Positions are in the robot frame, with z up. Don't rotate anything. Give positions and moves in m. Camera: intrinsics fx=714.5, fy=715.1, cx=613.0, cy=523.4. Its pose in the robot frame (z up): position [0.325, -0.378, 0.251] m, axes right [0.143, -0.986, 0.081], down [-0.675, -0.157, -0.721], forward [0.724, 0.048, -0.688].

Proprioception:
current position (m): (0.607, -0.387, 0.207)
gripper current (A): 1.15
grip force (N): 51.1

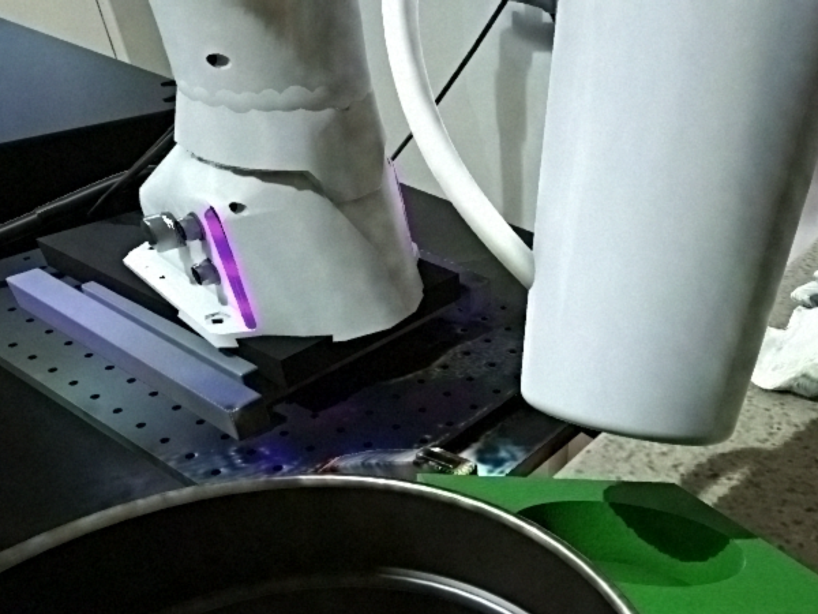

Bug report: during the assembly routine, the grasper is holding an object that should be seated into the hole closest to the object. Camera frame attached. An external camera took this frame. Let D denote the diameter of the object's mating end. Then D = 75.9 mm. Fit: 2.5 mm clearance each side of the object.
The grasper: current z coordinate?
0.207

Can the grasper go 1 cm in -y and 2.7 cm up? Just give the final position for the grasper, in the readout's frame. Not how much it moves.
(0.607, -0.397, 0.234)
